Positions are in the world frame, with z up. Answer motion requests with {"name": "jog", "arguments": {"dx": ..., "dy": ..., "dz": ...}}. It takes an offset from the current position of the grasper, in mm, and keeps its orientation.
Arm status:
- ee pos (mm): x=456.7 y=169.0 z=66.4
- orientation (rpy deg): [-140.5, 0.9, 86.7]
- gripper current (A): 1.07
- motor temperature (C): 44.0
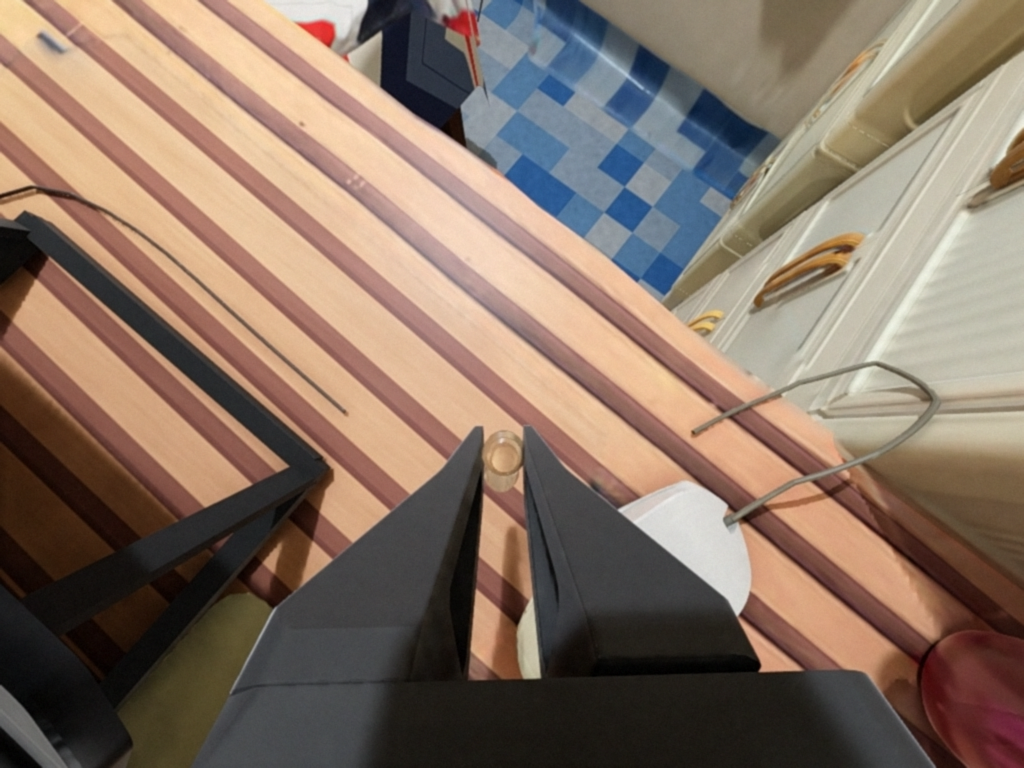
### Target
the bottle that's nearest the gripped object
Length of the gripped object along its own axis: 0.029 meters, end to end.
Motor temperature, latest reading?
44.0 C
